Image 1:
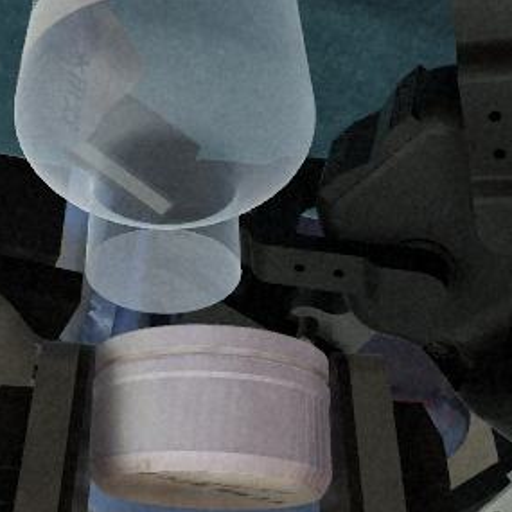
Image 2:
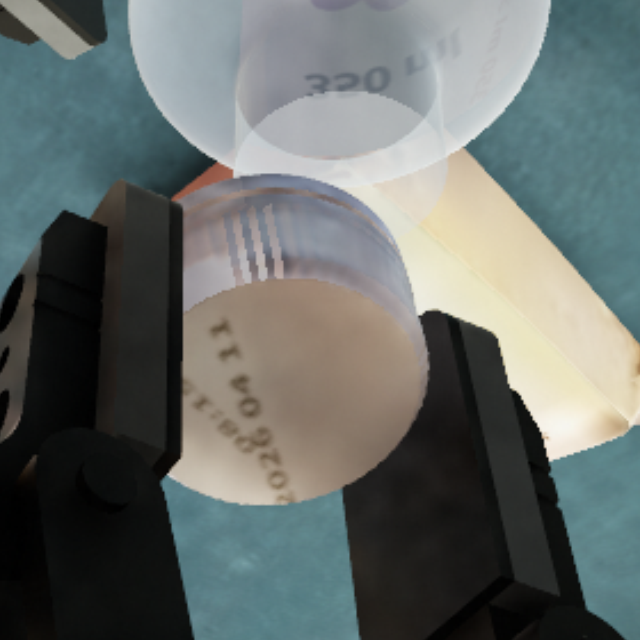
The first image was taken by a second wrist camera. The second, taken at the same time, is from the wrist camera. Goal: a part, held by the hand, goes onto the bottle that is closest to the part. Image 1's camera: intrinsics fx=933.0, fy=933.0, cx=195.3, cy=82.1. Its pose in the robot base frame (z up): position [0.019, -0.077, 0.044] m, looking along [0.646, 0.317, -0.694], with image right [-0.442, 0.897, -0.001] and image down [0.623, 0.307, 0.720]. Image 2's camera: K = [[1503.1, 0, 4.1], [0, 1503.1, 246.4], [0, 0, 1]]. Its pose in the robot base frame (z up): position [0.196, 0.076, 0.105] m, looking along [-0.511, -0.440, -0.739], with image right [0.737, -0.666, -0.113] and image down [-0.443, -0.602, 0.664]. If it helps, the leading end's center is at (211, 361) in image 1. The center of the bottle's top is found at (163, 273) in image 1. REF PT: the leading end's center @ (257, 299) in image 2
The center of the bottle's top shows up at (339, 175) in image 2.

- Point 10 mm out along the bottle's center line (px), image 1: (161, 329)
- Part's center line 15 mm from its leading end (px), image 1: (207, 474)
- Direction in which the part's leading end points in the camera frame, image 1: [0.04, -0.84, 0.54]
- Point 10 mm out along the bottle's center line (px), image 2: (343, 230)
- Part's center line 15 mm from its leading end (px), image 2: (277, 380)
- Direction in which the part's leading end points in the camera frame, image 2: [0.00, -0.53, 0.85]
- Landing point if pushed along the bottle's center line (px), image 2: (256, 193)
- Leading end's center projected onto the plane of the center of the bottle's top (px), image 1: (210, 249)

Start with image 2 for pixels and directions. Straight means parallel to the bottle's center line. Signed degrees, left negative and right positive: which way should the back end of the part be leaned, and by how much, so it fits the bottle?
-8°

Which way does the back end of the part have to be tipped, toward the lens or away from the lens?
Away from the lens

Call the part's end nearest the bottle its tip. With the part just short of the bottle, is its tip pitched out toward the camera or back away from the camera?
Back away from the camera

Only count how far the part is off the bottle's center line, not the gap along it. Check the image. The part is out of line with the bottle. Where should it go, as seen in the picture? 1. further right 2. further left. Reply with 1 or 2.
1

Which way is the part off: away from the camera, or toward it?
away

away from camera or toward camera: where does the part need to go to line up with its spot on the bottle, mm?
toward camera, 2.1 mm

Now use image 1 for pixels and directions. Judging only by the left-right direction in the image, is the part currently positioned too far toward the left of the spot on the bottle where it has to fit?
No

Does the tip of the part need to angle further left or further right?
Further left

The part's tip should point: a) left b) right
a
